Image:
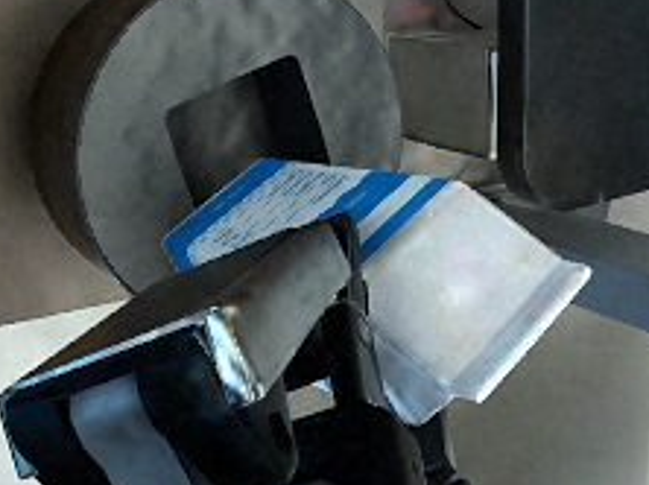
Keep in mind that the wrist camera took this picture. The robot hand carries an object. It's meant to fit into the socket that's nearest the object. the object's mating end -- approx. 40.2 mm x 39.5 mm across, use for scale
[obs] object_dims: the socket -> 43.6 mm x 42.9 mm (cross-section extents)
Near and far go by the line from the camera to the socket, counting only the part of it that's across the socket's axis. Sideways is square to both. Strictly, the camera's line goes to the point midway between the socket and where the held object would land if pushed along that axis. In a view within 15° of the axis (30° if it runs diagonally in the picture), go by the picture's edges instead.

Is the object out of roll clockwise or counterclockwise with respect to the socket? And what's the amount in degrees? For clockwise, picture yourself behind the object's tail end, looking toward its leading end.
counterclockwise, 10°
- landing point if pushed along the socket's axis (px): (237, 248)

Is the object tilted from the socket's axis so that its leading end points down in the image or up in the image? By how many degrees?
down, 6°

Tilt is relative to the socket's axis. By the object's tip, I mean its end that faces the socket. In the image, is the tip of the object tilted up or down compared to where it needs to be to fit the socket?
down

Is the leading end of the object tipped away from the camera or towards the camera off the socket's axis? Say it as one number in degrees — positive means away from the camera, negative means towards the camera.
-1
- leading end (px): (245, 252)
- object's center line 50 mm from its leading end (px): (357, 282)
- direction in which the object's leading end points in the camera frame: [-0.60, -0.05, 0.80]
